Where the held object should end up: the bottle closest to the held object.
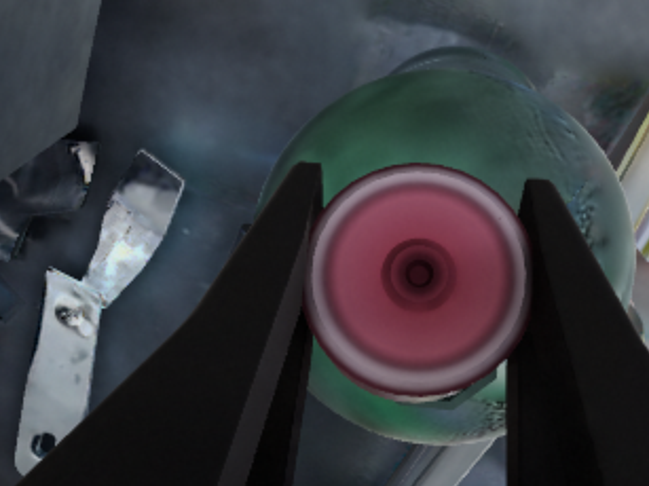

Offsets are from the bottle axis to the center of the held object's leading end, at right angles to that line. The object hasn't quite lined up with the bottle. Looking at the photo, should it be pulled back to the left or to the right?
It should be pulled back to the right.
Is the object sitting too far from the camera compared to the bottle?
No
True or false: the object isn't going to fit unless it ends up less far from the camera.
False
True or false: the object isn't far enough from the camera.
True
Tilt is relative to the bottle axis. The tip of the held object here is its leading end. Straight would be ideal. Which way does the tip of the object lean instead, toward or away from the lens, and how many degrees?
Away from the lens, 26°
